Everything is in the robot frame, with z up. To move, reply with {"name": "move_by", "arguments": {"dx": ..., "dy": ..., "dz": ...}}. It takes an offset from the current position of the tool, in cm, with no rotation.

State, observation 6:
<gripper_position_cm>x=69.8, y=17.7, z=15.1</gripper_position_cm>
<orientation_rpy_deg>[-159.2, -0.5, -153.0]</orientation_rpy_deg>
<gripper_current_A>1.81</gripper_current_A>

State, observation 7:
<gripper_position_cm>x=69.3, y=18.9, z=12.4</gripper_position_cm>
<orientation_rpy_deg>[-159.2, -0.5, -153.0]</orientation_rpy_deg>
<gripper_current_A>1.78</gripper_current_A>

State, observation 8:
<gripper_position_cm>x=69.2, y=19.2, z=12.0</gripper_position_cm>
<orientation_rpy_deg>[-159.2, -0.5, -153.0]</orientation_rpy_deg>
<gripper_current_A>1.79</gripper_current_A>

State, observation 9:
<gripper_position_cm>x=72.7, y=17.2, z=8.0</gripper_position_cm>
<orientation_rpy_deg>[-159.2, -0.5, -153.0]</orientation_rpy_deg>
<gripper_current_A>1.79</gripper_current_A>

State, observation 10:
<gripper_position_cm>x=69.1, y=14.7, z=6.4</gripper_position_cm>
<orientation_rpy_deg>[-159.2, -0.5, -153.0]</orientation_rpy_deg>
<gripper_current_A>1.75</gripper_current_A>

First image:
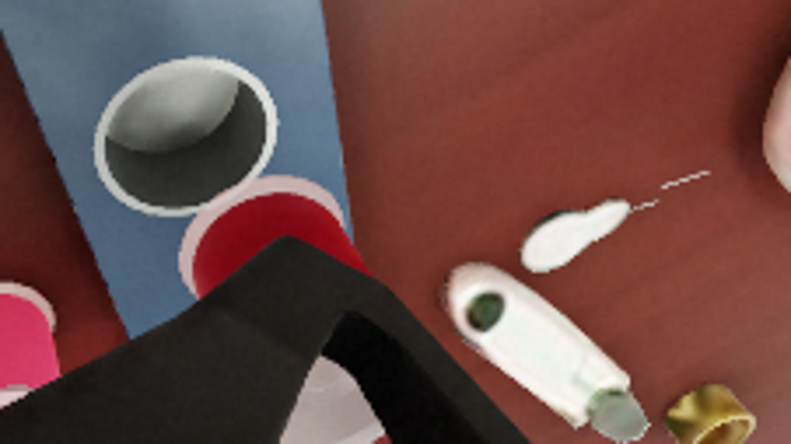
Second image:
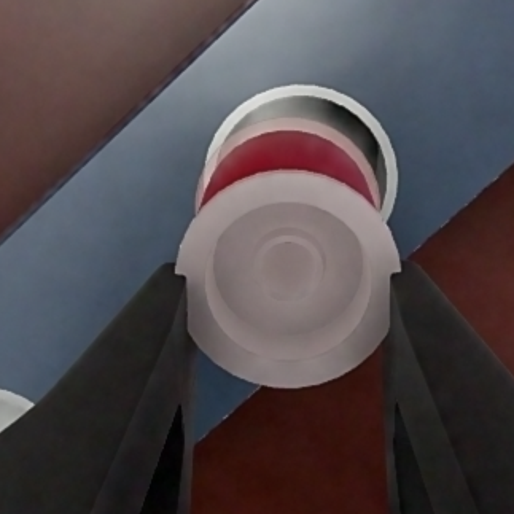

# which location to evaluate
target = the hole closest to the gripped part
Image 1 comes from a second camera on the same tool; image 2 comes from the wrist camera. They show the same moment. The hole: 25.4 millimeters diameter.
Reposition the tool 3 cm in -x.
{"name": "move_by", "arguments": {"dx": -3.0, "dy": 0.0, "dz": 0.0}}
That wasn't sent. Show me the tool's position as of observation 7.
x=69.3, y=18.9, z=12.4
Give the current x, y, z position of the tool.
x=69.1, y=14.7, z=6.4
